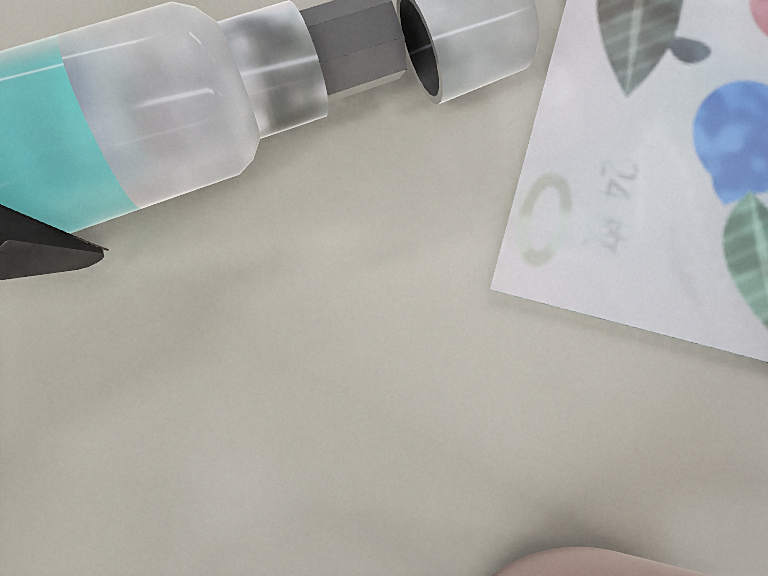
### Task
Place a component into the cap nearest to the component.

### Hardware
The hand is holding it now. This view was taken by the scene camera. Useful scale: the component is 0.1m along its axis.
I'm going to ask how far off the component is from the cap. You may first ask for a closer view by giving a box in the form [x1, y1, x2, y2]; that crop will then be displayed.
[110, 0, 520, 410]
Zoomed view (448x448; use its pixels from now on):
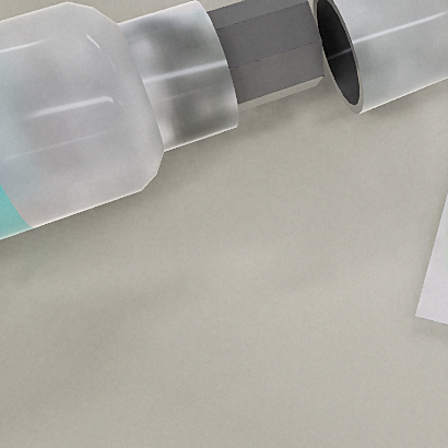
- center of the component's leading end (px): (304, 37)
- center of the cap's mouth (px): (337, 53)
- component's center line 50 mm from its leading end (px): (70, 112)
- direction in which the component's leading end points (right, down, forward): [0.91, -0.37, 0.17]
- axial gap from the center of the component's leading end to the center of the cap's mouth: 3.7 mm
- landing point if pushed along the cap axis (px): (320, 31)
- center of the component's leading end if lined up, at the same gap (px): (320, 59)
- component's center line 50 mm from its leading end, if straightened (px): (79, 127)
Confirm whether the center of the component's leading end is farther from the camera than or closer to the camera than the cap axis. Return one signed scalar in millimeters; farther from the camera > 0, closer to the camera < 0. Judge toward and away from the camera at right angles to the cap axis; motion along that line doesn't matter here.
7.5
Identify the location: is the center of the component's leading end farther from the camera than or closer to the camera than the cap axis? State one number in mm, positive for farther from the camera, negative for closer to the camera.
7.5
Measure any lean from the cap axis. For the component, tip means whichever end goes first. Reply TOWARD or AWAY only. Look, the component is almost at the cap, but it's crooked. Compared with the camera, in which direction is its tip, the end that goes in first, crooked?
AWAY
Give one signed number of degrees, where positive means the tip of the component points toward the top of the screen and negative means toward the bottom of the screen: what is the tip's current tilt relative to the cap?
-3
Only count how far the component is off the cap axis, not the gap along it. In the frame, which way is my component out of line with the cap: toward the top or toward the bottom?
top
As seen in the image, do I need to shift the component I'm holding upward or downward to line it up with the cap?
downward
